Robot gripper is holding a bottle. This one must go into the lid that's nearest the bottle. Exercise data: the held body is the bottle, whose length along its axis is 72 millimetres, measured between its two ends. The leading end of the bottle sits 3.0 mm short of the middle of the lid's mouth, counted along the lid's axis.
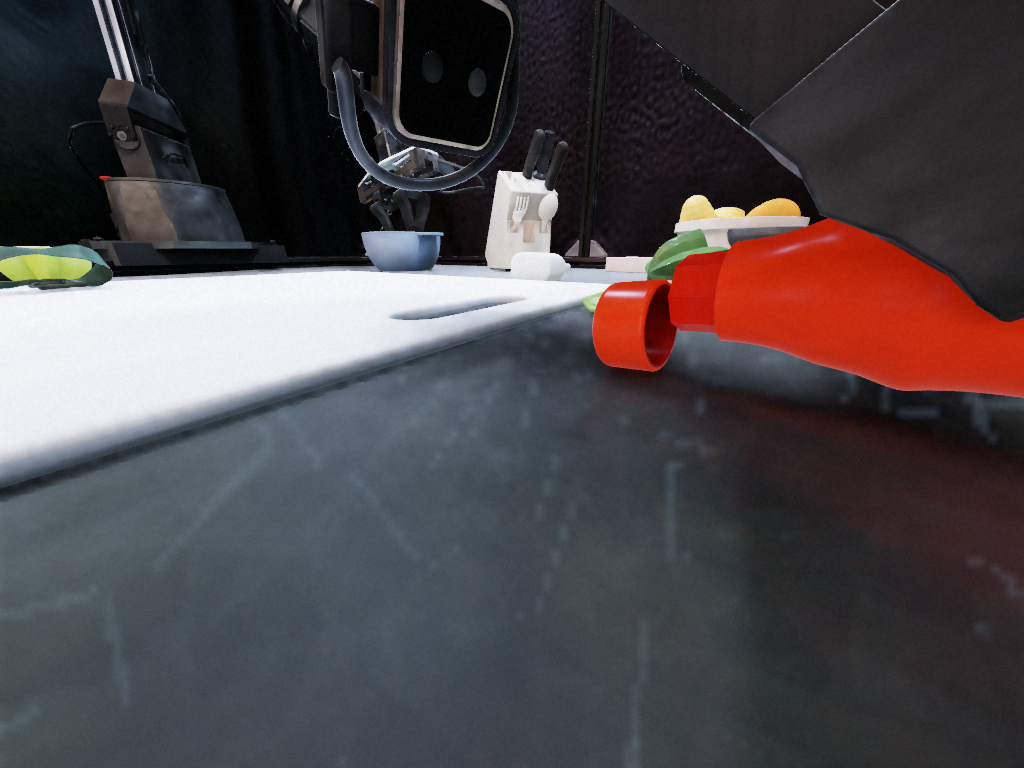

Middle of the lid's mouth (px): [662, 326]
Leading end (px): [684, 293]
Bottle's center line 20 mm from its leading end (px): [805, 291]
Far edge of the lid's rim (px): [676, 325]
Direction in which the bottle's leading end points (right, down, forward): [-0.65, -0.19, 0.73]
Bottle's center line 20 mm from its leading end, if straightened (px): [807, 288]

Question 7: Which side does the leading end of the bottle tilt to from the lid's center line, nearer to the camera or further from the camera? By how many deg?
4 degrees further

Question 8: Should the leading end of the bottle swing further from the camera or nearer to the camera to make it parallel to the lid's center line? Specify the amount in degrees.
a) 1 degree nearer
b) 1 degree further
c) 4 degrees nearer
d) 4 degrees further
c

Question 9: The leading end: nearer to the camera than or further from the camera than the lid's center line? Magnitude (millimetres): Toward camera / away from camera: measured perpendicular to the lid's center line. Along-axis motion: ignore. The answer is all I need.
3 mm further

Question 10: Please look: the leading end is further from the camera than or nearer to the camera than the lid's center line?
Further

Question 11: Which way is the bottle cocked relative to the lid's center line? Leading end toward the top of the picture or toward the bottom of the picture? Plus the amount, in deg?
1 degree up
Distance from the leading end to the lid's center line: 8 mm
